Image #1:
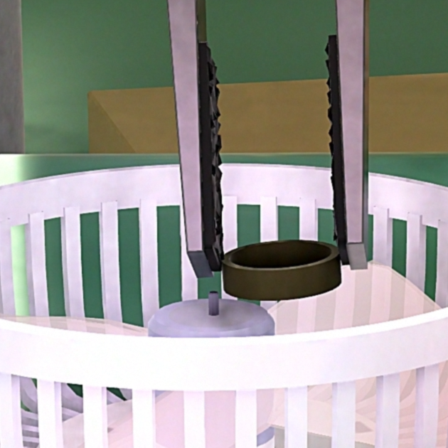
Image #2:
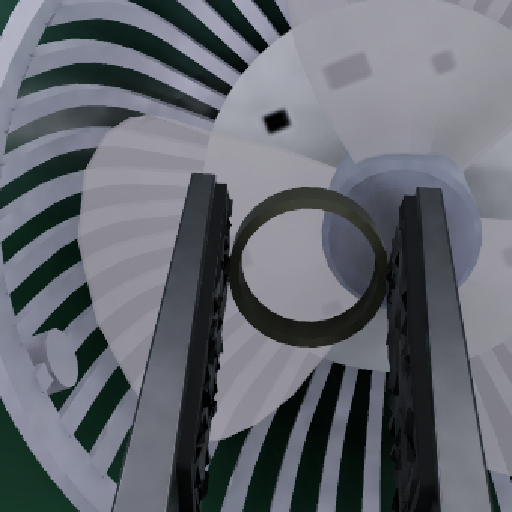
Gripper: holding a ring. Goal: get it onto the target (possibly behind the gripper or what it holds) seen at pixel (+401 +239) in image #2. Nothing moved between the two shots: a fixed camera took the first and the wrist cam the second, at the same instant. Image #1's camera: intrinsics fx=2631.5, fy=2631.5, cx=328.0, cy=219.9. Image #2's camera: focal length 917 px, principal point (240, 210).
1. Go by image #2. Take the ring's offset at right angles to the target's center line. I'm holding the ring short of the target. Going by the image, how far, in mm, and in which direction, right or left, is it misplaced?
17.2 mm, left
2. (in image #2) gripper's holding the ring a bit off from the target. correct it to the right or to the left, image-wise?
to the right
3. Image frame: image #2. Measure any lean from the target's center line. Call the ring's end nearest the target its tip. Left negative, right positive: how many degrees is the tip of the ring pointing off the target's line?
-4°
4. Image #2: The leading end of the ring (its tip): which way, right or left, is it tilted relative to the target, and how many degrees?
Left, 4°
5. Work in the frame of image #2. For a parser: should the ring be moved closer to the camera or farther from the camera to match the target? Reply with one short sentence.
It should be moved closer to the camera.
